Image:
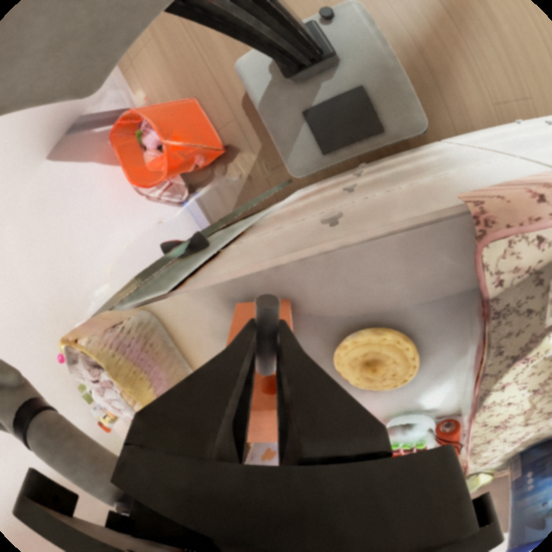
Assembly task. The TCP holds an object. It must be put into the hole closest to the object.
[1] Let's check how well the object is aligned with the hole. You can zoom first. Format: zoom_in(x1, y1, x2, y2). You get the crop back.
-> zoom_in(210, 310, 350, 450)
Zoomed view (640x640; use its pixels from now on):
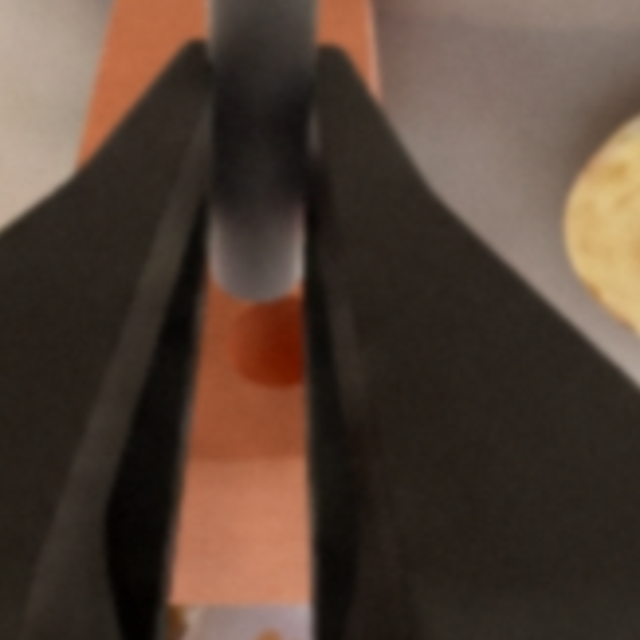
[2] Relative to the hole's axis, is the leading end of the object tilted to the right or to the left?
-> left
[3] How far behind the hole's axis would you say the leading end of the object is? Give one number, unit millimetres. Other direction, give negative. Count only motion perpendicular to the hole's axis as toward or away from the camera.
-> -8.4
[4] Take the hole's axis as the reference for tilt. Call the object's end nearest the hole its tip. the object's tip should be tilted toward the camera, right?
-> yes
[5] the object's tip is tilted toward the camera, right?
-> no
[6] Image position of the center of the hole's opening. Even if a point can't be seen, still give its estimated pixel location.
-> [283, 340]
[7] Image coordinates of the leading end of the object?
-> [256, 274]
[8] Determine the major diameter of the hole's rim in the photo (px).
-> 117
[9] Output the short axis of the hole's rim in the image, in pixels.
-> 91
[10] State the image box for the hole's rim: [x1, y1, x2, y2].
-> [225, 295, 341, 387]
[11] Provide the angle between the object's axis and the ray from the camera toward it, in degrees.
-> 38
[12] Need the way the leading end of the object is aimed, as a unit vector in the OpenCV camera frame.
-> [-0.04, 0.86, 0.52]
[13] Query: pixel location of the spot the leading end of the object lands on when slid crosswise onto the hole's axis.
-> [256, 219]
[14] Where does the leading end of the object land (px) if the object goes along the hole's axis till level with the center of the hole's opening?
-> [284, 392]
